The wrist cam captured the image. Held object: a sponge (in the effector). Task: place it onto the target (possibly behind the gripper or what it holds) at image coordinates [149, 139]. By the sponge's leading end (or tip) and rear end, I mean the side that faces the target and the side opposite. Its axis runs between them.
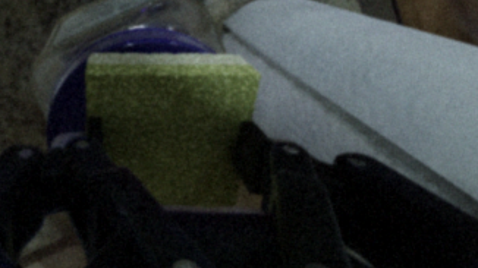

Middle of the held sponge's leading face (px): [155, 154]
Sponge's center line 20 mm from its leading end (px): [161, 184]
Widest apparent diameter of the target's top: 207 px
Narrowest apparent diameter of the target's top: 179 px
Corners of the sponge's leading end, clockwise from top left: [86, 52], [242, 53], [209, 234], [88, 232]
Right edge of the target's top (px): [253, 116]
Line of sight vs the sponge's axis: 41.0°
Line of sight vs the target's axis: 33.1°
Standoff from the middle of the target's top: 12.8 mm
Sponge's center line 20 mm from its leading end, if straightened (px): [162, 180]
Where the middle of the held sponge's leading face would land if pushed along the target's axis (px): [151, 140]
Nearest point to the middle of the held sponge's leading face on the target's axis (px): [152, 153]
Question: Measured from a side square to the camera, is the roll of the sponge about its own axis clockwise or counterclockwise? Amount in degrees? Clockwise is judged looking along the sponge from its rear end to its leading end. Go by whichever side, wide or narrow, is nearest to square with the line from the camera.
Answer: Clockwise, 13.0°
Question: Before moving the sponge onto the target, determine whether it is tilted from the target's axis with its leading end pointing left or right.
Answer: Right
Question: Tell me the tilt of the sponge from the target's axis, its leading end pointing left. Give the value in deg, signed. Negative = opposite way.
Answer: -1.8
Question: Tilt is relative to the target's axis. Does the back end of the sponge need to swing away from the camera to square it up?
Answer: No
